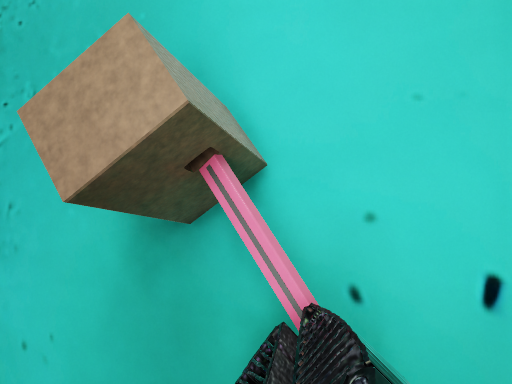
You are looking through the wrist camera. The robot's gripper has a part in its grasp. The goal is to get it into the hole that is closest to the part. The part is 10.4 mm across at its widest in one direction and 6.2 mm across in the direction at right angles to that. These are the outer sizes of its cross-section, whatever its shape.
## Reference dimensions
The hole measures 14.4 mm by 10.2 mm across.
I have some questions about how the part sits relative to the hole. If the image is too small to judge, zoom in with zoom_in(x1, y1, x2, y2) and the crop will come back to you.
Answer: zoom_in(160, 140, 260, 240)
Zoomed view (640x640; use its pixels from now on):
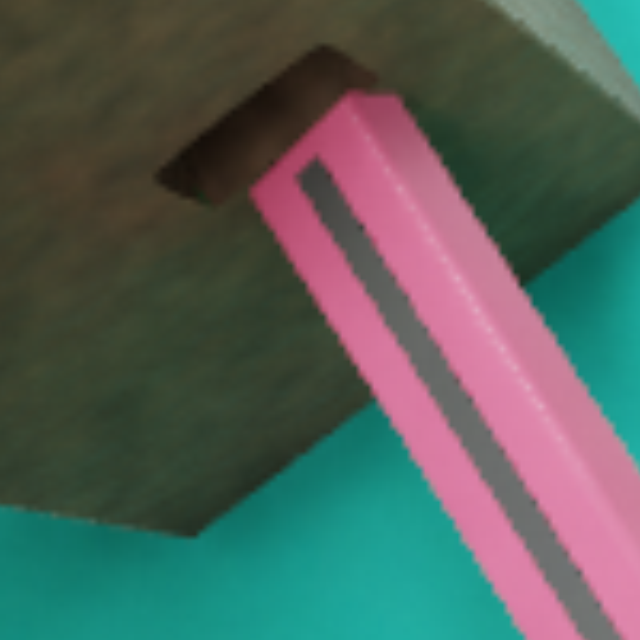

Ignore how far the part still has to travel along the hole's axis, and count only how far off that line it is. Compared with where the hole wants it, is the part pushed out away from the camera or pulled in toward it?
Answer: Pushed out

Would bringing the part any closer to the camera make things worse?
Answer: No

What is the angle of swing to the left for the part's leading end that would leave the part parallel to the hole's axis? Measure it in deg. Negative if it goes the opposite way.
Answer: 1.1

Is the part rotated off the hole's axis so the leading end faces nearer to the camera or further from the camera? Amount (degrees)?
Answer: Nearer, 0.9 degrees

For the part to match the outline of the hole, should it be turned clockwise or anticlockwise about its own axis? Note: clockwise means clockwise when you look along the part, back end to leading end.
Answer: Clockwise

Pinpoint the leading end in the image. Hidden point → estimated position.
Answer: (319, 143)

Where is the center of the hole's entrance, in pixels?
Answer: (265, 127)

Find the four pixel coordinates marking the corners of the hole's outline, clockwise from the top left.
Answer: (144, 178), (321, 38), (382, 78), (214, 209)

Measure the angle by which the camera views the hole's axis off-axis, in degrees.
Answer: 65.3 degrees

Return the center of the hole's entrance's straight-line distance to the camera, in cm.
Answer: 17.4 cm

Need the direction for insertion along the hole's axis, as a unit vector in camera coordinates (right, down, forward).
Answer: [-0.54, -0.79, 0.29]

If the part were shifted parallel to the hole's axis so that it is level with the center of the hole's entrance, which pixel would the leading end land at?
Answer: (313, 133)

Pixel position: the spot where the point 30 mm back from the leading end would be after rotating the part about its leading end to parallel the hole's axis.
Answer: (562, 509)

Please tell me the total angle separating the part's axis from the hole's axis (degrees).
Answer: 1.4 degrees
